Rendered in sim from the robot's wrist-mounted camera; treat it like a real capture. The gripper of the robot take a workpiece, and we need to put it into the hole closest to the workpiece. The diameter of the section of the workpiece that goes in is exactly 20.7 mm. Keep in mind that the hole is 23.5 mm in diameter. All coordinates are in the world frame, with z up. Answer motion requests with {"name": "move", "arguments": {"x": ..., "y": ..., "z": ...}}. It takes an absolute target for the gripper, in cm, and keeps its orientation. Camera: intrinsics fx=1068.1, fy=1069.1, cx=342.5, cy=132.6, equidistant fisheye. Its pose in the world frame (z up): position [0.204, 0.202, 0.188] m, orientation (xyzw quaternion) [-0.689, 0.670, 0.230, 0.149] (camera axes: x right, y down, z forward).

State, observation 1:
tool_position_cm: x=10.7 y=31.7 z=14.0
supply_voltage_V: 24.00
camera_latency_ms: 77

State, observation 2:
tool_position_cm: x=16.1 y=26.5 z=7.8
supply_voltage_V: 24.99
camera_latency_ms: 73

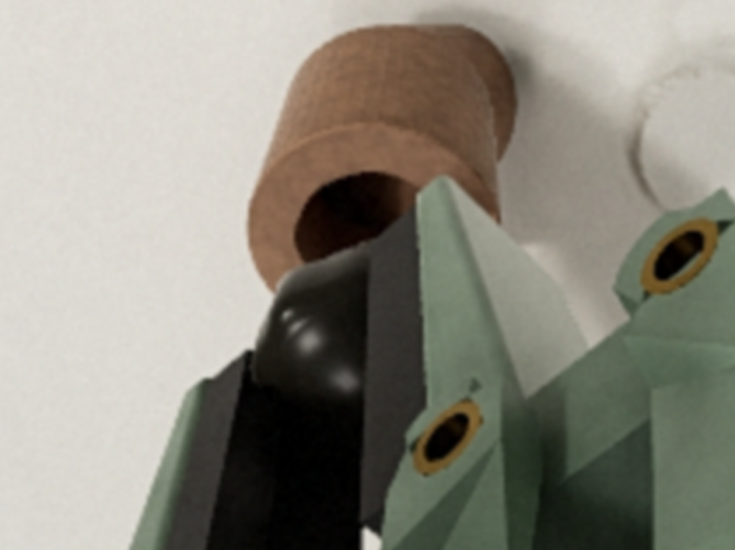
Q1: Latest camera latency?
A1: 73 ms
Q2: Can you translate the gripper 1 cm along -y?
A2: {"name": "move", "arguments": {"x": 16.1, "y": 25.5, "z": 7.8}}
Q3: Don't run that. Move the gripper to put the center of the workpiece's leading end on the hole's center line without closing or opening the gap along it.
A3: {"name": "move", "arguments": {"x": 16.1, "y": 26.5, "z": 7.8}}
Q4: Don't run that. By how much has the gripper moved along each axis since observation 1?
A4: x=5.4 y=-5.2 z=-6.2
